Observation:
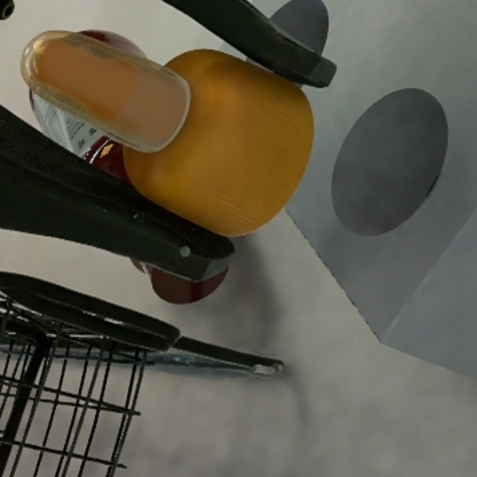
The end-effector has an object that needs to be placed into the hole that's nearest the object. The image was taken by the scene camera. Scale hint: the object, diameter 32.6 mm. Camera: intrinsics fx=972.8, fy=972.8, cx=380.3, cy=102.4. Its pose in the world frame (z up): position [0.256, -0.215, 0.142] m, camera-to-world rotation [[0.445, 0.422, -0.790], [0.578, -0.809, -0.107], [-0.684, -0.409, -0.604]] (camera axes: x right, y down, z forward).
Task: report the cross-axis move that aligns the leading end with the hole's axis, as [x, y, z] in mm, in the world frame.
[0.7, 12.2, 0.0]
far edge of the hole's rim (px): (344, 140)
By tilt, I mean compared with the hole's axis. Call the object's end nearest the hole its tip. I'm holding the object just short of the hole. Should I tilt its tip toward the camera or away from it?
Toward the camera.
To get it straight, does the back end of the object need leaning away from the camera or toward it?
Away from the camera
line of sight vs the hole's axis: 51°
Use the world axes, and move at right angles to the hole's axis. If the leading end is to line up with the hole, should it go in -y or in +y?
+y
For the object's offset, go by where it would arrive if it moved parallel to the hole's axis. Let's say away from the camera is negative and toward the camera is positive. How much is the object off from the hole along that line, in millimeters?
-3.5 mm
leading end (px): (254, 156)
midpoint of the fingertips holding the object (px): (268, 166)
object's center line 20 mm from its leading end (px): (174, 119)
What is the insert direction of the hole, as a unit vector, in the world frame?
[0.00, 0.00, -1.00]
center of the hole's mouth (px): (386, 160)
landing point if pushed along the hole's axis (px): (352, 205)
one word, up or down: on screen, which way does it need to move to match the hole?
up
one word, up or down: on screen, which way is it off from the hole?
down
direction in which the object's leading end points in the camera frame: [0.64, 0.38, 0.67]
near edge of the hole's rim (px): (435, 183)
